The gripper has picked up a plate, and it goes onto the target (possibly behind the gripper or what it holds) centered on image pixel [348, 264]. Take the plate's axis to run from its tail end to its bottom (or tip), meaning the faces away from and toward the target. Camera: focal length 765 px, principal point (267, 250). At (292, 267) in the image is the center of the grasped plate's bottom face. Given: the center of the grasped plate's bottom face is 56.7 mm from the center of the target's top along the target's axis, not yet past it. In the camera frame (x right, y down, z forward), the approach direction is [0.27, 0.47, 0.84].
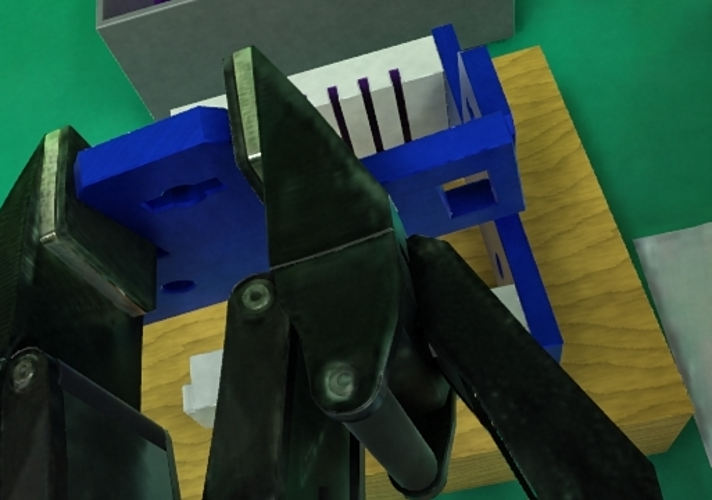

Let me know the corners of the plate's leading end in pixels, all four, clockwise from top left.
(97, 315), (517, 184), (526, 210), (100, 339)

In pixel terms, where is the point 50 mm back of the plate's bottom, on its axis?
(189, 186)

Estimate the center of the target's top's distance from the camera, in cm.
23.1 cm

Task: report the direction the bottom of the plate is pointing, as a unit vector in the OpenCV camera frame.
[0.36, 0.29, 0.89]

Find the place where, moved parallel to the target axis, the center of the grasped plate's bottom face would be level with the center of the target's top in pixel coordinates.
(341, 357)

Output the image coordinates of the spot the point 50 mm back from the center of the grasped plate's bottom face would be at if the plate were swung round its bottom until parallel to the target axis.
(220, 132)

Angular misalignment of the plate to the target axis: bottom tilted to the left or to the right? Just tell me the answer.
Right

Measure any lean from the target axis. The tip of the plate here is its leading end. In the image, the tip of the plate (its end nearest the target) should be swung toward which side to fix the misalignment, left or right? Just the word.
left

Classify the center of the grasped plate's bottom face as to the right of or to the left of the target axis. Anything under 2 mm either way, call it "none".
Left

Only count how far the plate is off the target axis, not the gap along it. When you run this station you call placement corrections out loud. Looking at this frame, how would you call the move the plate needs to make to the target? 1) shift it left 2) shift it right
2

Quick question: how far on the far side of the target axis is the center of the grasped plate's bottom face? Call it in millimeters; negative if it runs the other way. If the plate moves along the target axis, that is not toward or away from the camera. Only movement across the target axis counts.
-26

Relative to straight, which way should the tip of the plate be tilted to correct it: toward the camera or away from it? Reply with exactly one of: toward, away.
toward

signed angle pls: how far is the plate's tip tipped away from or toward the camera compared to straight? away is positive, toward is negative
+8°
